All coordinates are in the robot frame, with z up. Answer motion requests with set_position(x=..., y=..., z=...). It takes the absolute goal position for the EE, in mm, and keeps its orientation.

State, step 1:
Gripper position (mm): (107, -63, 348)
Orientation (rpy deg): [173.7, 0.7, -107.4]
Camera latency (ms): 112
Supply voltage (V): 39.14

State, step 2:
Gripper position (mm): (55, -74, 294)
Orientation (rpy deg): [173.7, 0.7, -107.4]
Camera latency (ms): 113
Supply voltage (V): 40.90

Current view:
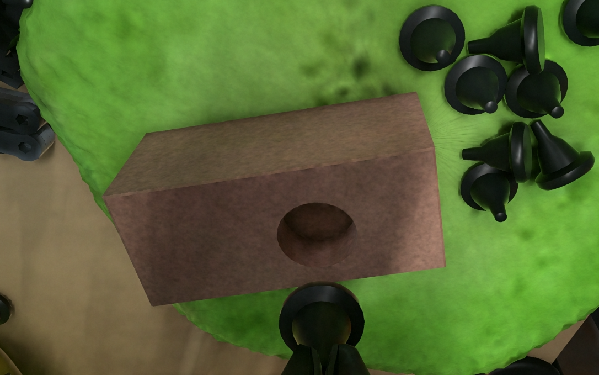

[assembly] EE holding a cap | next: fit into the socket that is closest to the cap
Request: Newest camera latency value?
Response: 113 ms
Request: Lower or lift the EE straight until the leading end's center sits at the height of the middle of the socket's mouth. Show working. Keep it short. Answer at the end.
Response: Now at (55, -74, 294)
Move by (0, 0, -22)
x: 55 + 0 = 55
y: -74 + 0 = -74
z: 294 - 22 = 272
Answer: set_position(x=55, y=-74, z=272)
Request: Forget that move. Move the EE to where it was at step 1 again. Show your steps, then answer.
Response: Now at (55, -74, 294)
Move by (52, 11, 54)
x: 55 + 52 = 107
y: -74 + 11 = -63
z: 294 + 54 = 348
Answer: set_position(x=107, y=-63, z=348)
